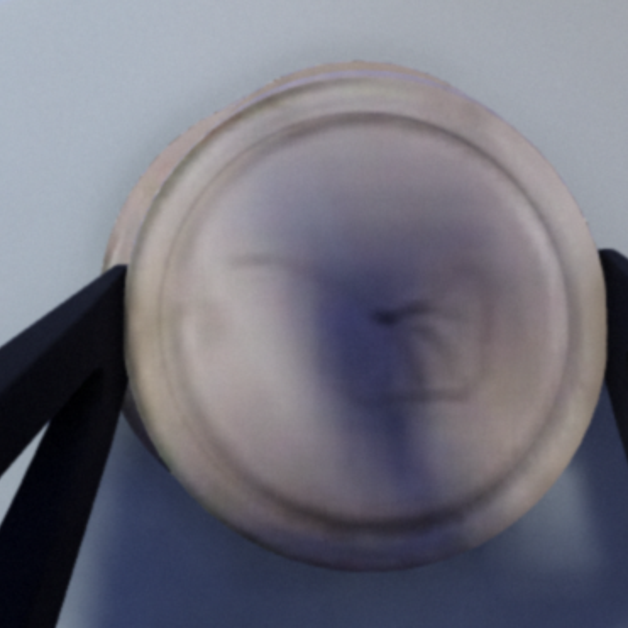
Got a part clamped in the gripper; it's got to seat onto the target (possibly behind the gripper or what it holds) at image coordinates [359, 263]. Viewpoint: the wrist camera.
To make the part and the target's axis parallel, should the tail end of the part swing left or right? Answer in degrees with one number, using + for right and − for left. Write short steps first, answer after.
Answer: Leading end at (364, 296)
10 mm back along its center line: (362, 326)
If it were straight, that would be at (367, 311)
The difference has a component of 4.6 px left
At about 6.3 px/mm, that's 4.6 / 6.3 = 0.7 mm
Its tail end leans asin(0.7 / 10) = 4° that way, so its leading end points right
Answer: +4

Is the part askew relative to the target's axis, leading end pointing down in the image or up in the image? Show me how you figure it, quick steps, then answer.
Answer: Leading end at (364, 296)
10 mm back along its center line: (362, 326)
If it were straight, that would be at (367, 311)
The difference has a component of 14.9 px down in the image
At about 6.96 px/mm, that's 14.9 / 6.96 = 2.1 mm
Its tail end leans asin(2.1 / 10) = 12° that way, so its leading end points up in the image
Answer: up

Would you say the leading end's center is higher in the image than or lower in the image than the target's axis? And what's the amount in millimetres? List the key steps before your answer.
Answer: Leading end at (364, 296), target at (359, 263)
Gap along the axis ≈ 10.7 mm
Pushed straight on, it lands at (361, 283)
Its miss has a component of 19.6 px down in the image
Scale that way ≈ 5.65 px/mm
Offset = 19.6 / 5.65 = 3.5 mm
Answer: 3.5 mm lower

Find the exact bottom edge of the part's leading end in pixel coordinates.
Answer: (365, 530)

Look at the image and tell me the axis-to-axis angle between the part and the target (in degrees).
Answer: 13
